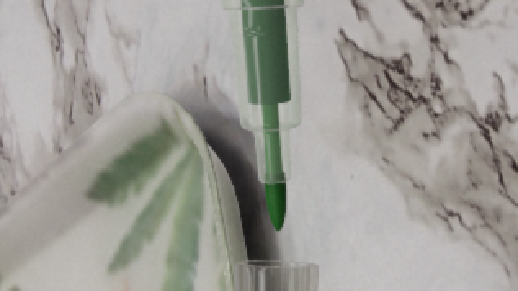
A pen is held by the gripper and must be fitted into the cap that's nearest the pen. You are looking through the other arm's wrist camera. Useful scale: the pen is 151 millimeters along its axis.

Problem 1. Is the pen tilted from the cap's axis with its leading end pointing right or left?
right
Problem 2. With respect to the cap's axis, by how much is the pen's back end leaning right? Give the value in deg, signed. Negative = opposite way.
-5
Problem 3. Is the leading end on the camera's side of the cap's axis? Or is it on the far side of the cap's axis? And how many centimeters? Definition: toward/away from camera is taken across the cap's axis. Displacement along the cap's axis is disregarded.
Hard to tell from this view: somewhere between 0.9 cm to the camera's side and 0.2 cm to the far side. I'd look again from closer, or from another side.
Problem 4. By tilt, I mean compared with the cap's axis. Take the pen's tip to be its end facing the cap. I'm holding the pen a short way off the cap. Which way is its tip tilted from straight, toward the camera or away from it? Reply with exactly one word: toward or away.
away
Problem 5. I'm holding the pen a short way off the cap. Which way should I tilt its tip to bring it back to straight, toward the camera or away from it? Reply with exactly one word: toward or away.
toward
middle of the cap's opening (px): (277, 264)
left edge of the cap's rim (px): (243, 263)
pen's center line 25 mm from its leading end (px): (264, 24)
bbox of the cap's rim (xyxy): [243, 261, 310, 267]
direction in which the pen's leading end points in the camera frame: [0.04, 0.96, 0.28]
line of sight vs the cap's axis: 85°
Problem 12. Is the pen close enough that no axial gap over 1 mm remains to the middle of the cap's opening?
no
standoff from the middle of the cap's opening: 0.4 cm
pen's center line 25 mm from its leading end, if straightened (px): (284, 26)
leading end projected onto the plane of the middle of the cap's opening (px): (277, 264)
